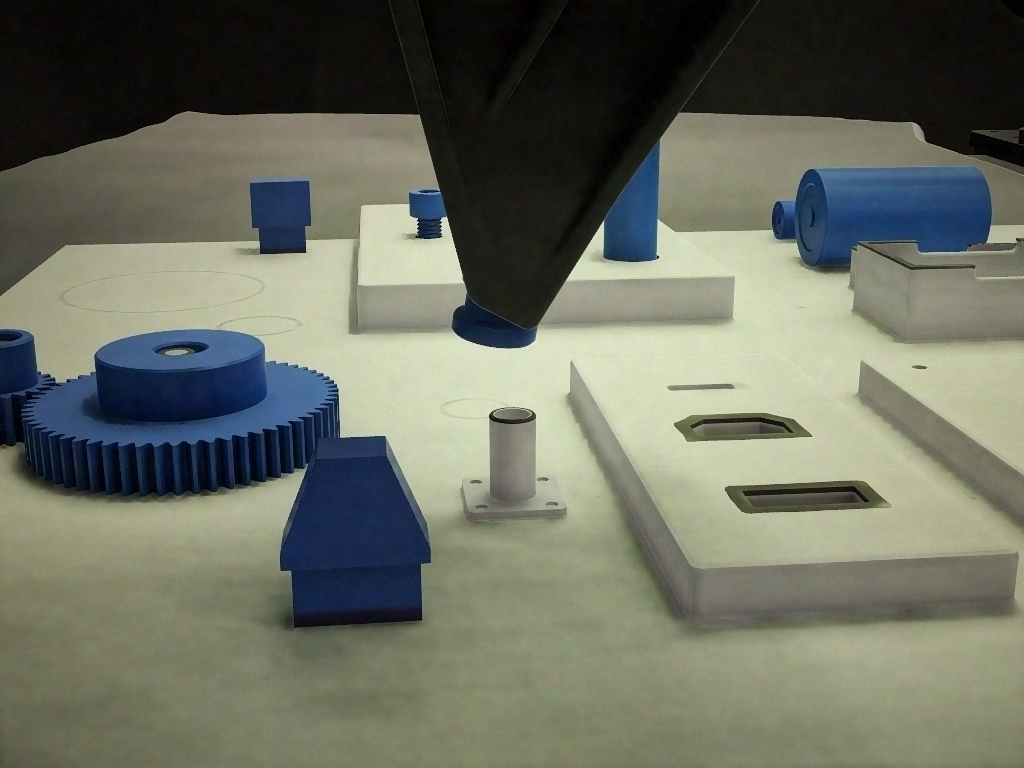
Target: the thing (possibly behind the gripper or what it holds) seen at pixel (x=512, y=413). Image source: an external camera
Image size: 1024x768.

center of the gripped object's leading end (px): [493, 334]
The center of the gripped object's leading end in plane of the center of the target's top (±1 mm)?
no
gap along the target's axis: 14.8 mm
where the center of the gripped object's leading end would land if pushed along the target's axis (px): [493, 416]
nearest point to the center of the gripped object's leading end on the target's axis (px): [512, 332]
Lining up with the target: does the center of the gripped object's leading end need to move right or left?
right
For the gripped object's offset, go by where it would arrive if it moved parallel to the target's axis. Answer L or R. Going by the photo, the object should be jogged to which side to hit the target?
R
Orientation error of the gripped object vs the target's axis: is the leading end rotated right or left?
left
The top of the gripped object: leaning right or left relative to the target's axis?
right
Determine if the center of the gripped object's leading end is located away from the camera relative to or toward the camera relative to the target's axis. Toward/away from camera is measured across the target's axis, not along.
toward
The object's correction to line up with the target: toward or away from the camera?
Away
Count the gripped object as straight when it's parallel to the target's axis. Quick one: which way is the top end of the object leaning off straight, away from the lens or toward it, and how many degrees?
Toward the lens, 4°
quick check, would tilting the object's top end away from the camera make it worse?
no
